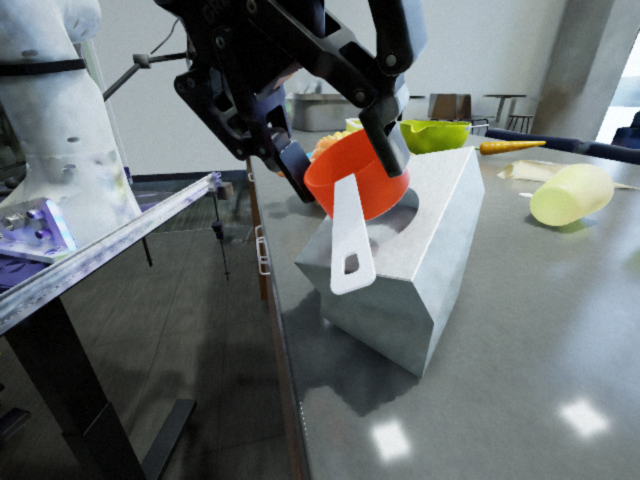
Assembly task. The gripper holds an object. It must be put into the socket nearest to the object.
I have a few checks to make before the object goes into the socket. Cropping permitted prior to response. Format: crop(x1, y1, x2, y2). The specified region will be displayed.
crop(300, 110, 470, 280)
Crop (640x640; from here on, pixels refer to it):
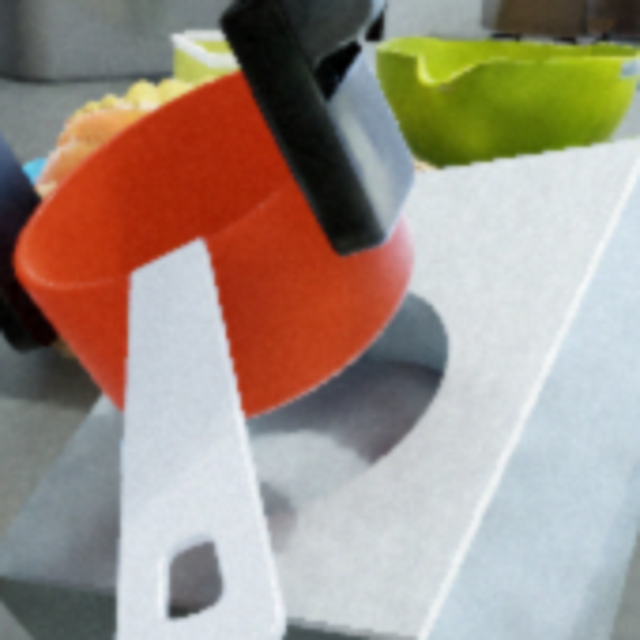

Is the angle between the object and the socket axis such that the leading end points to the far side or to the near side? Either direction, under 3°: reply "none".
none

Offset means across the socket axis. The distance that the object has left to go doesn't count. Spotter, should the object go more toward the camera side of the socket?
Yes

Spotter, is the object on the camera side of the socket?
No
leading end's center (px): (259, 325)
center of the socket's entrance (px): (273, 394)
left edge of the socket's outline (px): (122, 475)
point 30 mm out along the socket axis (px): (202, 264)
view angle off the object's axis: 59.9°
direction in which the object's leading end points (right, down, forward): [0.50, 0.68, 0.53]
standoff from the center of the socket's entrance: 12 mm
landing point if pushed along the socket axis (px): (284, 373)
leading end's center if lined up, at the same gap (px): (247, 347)
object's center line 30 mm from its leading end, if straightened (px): (185, 186)
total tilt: 1.1°
